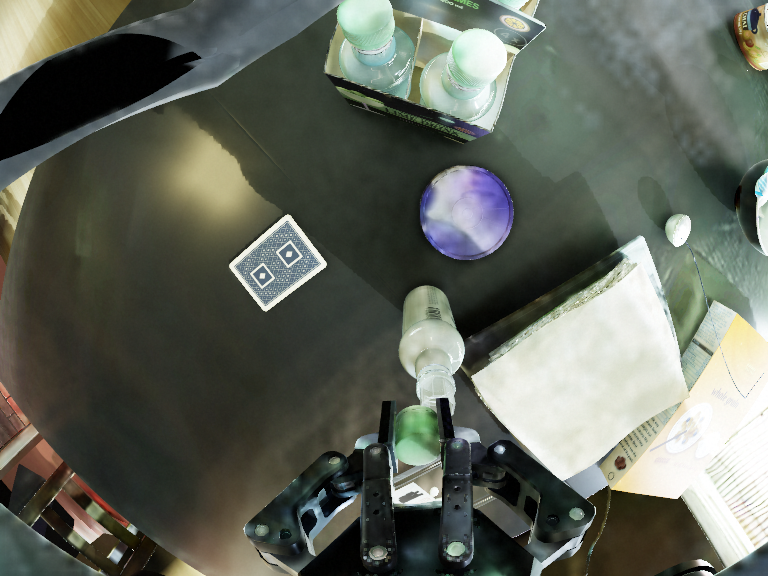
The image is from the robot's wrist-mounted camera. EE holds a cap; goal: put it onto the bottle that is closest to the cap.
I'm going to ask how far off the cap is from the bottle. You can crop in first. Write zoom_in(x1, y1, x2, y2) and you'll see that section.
zoom_in(370, 370, 490, 490)
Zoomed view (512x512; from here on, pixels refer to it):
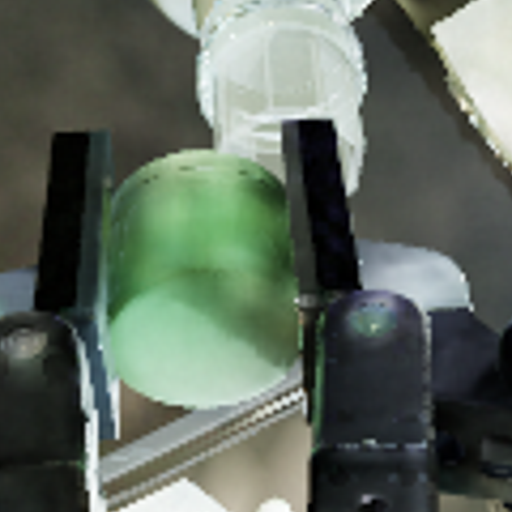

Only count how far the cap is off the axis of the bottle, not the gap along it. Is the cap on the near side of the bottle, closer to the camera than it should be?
No

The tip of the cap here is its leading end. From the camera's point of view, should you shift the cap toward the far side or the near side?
The near side

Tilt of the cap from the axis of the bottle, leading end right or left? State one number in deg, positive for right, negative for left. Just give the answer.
-0.2

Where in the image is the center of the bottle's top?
(289, 165)

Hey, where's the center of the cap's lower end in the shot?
(201, 222)

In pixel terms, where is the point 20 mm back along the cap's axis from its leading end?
(203, 327)

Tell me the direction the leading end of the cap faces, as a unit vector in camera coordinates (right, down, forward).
[0.06, -0.33, 0.94]

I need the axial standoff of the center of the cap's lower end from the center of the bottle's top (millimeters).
7 mm

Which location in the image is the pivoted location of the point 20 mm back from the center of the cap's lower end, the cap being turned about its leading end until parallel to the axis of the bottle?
(203, 327)

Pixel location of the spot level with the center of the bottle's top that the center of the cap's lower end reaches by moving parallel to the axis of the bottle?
(200, 188)
